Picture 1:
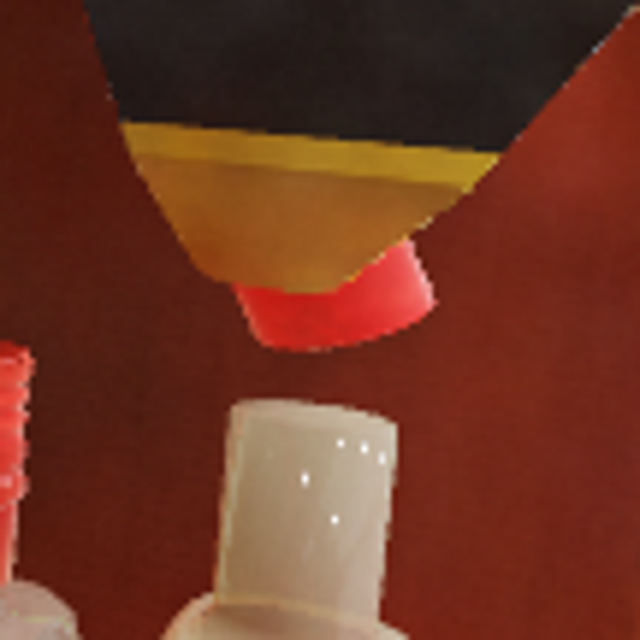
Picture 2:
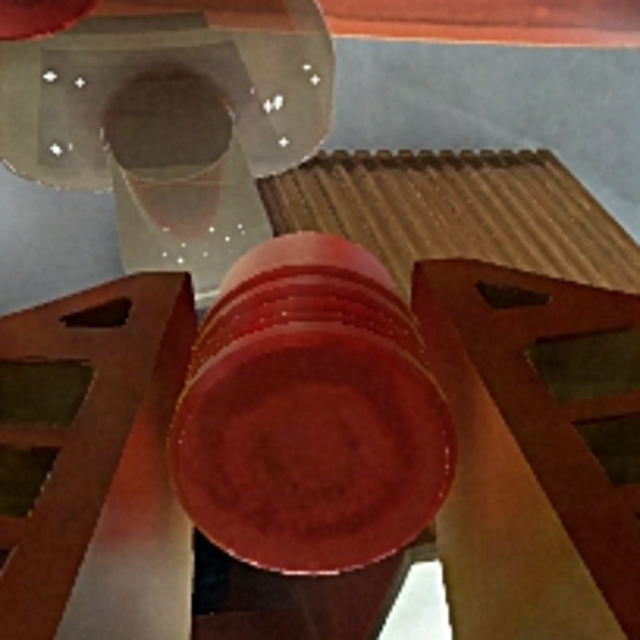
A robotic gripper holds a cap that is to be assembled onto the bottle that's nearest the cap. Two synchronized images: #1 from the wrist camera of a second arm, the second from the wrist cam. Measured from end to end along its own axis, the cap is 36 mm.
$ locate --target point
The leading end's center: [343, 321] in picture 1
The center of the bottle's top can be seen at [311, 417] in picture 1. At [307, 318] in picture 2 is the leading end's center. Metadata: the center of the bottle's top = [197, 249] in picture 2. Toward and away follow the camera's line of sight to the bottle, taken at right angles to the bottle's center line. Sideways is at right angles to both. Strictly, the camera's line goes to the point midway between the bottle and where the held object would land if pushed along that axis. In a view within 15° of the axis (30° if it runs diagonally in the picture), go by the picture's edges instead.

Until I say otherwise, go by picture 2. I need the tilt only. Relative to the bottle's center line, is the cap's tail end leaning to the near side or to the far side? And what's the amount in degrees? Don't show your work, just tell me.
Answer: near side, 24°
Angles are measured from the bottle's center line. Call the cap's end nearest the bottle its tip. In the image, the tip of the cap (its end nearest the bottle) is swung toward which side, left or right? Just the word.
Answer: right
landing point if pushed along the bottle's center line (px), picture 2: [283, 254]
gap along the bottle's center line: 12.8 mm
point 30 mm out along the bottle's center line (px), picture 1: [331, 211]
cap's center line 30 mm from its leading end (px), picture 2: [311, 431]
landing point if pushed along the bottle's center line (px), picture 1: [335, 405]
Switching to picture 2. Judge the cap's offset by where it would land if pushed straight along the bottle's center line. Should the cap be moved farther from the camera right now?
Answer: No
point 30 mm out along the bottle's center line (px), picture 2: [242, 425]
